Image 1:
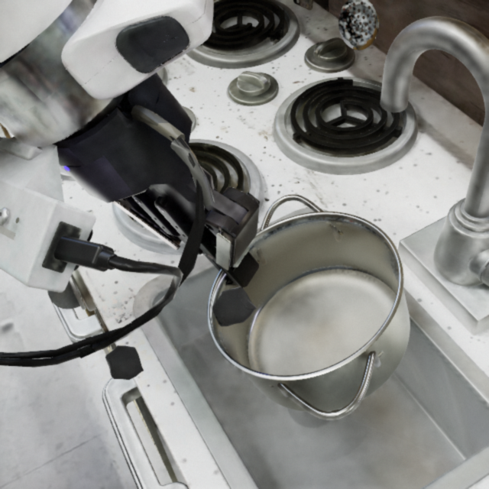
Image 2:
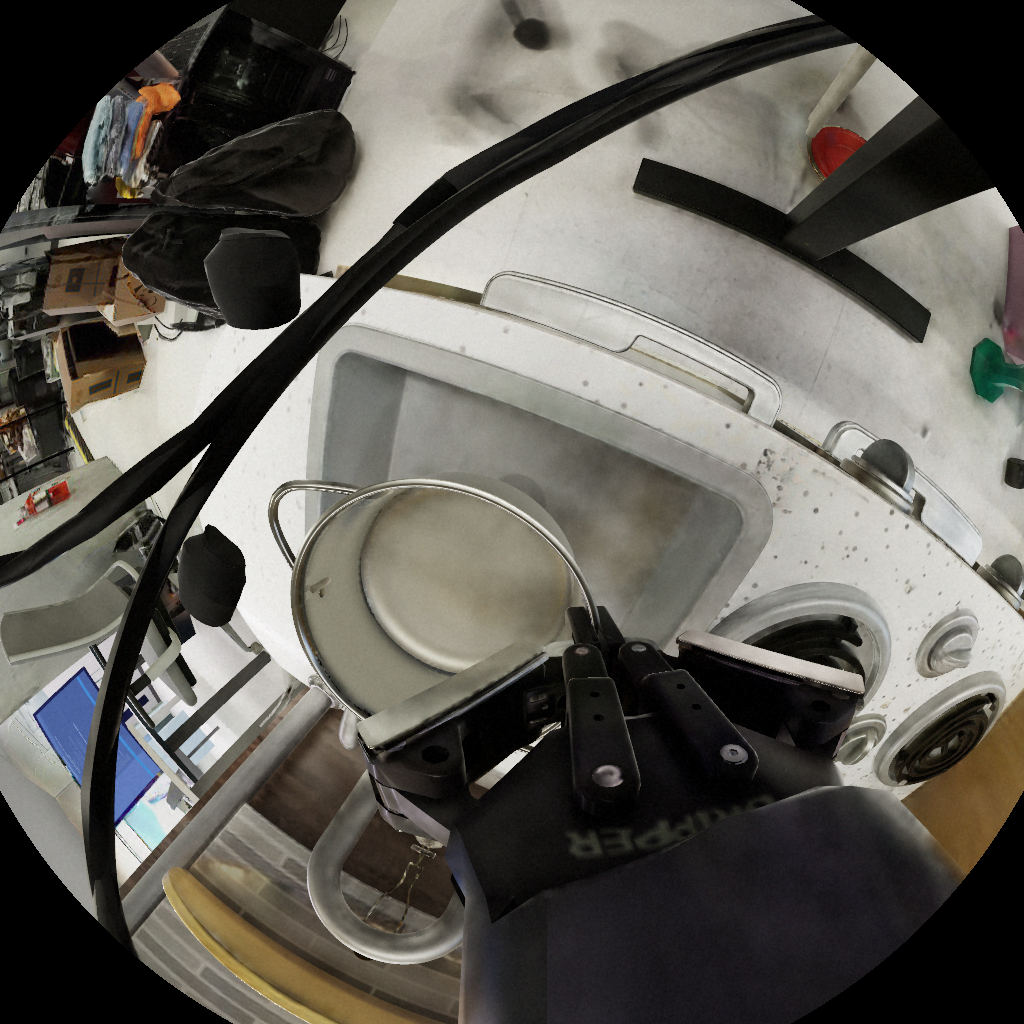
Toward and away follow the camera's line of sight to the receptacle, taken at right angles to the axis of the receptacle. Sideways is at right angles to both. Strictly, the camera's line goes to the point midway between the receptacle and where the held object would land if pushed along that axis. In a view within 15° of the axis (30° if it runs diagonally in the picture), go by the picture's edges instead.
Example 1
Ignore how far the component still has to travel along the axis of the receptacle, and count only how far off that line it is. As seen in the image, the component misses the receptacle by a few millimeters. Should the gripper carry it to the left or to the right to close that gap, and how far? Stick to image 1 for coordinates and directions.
To the left, 11 mm

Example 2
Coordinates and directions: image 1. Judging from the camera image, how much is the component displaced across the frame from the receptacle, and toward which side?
11 mm toward the right

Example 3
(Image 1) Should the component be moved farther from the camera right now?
No

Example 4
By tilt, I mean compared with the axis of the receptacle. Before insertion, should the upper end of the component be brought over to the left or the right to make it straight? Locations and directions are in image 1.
right
